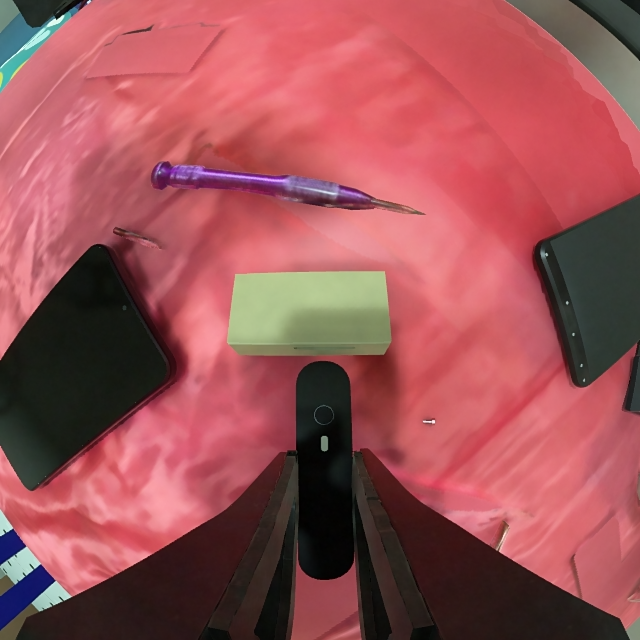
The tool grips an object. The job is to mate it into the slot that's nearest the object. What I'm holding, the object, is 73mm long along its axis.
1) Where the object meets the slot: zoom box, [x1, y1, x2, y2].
[170, 280, 470, 580]
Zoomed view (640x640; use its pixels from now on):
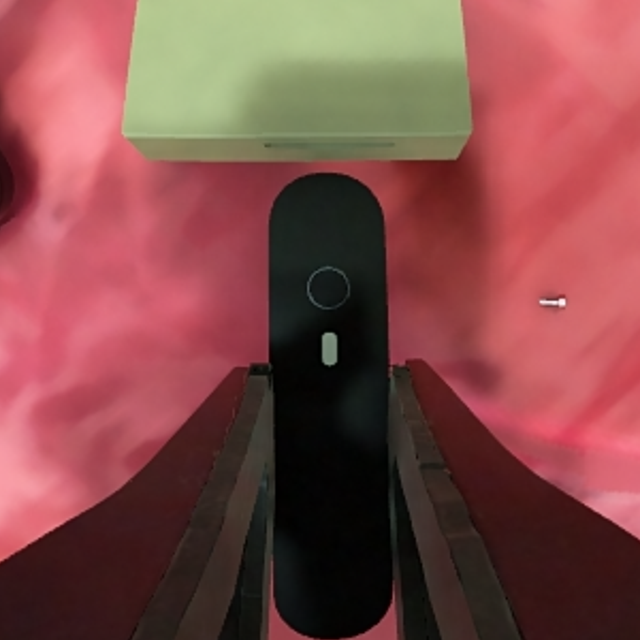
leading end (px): [325, 173]
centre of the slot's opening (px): [329, 145]
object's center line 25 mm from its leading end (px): [329, 337]
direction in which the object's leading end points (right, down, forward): [-0.02, -0.93, 0.37]
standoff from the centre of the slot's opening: 2.3 mm
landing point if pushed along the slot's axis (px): [325, 158]
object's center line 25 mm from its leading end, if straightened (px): [326, 337]
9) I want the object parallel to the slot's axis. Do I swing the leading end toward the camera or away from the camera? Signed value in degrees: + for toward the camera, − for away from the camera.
-0.6
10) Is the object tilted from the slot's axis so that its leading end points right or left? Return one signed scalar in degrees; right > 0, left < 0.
-1.0
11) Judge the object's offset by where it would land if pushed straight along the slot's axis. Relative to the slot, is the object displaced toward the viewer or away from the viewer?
Away from the viewer
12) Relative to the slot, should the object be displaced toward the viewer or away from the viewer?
Toward the viewer
